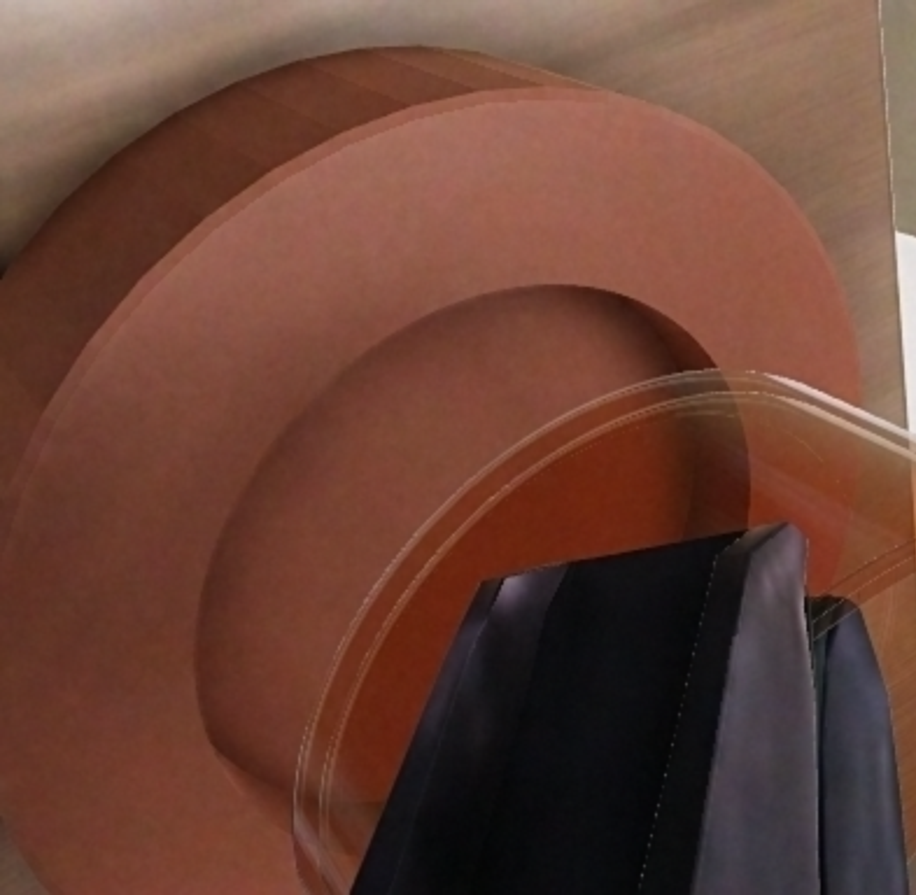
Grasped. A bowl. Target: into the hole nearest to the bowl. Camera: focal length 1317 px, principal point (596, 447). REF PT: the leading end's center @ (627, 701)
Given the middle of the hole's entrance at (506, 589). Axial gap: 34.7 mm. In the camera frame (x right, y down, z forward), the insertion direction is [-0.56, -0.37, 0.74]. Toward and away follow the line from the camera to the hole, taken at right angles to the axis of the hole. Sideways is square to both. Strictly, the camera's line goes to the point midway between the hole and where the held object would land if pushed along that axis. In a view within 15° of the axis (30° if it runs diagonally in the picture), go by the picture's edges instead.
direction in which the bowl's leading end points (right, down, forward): [-0.56, -0.39, 0.73]
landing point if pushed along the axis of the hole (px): (472, 562)

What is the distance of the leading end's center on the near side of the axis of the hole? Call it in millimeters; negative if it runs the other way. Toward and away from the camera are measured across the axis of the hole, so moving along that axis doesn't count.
7.7

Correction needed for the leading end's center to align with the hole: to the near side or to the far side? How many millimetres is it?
7.7 mm to the far side
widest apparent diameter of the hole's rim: 643 px
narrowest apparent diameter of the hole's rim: 472 px
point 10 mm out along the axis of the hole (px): (546, 624)

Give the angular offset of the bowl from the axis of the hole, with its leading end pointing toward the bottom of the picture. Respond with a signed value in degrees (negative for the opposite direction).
-1
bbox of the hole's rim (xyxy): [194, 286, 748, 857]

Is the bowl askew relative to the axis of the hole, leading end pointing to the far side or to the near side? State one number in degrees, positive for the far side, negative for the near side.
-1
